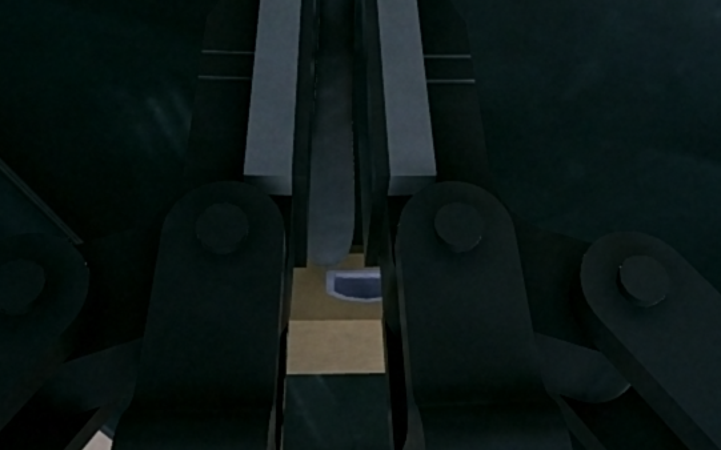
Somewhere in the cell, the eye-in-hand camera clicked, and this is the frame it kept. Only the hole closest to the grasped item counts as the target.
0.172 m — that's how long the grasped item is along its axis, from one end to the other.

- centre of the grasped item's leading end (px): (326, 263)
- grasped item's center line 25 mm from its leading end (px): (329, 213)
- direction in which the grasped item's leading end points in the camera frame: [-0.10, 0.57, 0.82]
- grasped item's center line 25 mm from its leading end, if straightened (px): (331, 214)
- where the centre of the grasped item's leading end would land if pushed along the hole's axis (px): (326, 269)
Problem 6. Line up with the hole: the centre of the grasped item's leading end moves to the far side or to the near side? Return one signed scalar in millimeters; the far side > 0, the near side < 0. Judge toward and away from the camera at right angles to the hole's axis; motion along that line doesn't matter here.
-3
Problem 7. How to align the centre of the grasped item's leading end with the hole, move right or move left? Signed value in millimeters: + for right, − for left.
10
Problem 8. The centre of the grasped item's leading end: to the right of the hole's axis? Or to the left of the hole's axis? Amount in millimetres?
left, 10 mm
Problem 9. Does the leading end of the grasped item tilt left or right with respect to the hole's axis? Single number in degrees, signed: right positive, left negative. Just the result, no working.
1
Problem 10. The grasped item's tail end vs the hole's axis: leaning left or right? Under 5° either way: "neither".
neither
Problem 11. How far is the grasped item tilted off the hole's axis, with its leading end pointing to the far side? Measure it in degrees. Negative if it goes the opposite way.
0
